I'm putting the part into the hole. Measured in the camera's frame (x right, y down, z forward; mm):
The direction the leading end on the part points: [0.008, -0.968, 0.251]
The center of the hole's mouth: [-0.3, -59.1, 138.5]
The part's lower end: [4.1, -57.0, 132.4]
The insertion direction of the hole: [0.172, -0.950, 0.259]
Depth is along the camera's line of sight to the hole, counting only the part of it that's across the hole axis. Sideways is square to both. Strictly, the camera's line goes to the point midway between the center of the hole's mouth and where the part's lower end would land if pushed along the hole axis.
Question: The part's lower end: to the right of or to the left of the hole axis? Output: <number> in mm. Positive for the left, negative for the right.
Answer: -4.3

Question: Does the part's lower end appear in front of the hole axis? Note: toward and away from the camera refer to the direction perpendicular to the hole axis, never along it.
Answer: Yes

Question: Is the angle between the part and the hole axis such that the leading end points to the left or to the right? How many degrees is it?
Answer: 9° left
